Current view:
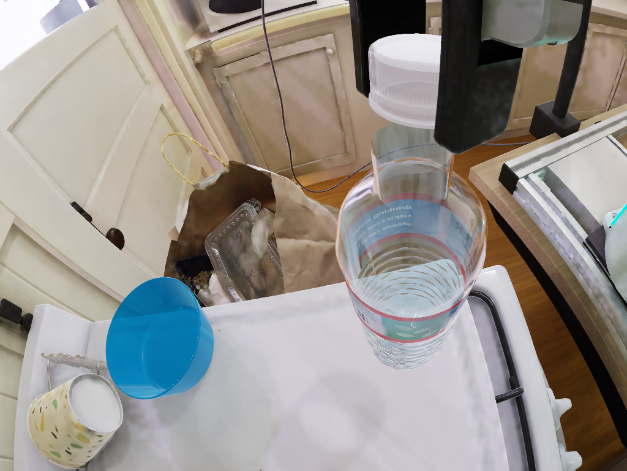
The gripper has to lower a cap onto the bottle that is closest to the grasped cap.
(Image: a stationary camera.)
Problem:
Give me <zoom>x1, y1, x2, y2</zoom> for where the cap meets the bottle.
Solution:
<zoom>330, 20, 520, 210</zoom>
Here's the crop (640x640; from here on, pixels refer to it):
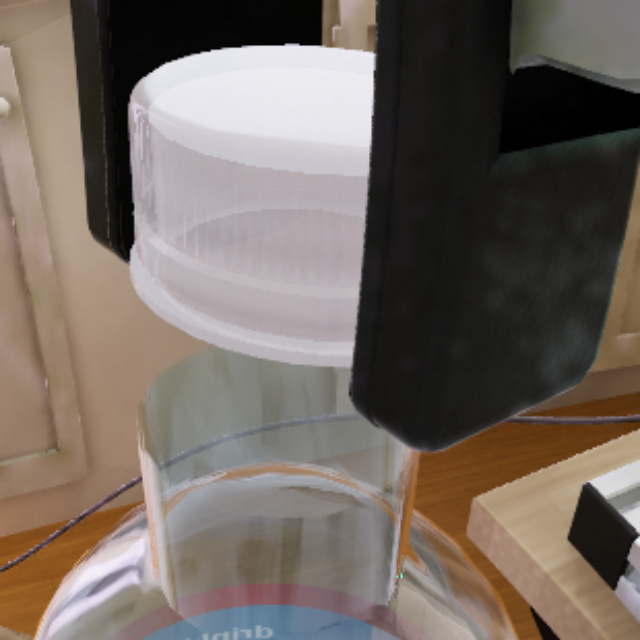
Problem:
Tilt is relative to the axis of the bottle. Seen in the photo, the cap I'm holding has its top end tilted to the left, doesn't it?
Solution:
No
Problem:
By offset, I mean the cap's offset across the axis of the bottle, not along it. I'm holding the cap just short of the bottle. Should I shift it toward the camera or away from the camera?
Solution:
I should shift it toward the camera.
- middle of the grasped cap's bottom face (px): (312, 270)
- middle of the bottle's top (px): (277, 416)
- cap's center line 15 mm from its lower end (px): (316, 87)
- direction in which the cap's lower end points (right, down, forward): [0.16, 0.61, 0.77]
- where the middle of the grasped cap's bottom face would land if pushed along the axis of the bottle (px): (313, 404)
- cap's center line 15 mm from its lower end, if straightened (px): (305, 93)
